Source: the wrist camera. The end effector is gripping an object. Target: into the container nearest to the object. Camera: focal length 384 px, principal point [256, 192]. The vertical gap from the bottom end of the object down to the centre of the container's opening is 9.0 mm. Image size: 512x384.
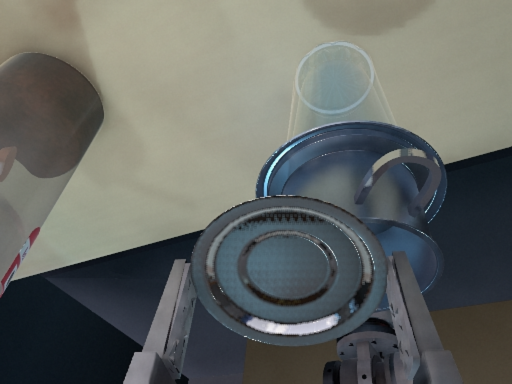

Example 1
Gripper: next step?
Tilt the object's rear end 14 deg to the far side, pivoting on its leading end. Move the object 27.7 mm right and 17.8 mm to the far side. Then guide it straight in.
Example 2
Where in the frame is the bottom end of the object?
[287, 267]
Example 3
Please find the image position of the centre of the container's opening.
[355, 273]
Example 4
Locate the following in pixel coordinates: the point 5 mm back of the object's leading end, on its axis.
[287, 275]
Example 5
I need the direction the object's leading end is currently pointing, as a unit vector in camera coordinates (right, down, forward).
[0.09, -0.49, 0.87]
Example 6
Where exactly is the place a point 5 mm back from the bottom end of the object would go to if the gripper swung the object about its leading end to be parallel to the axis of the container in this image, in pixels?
[286, 278]
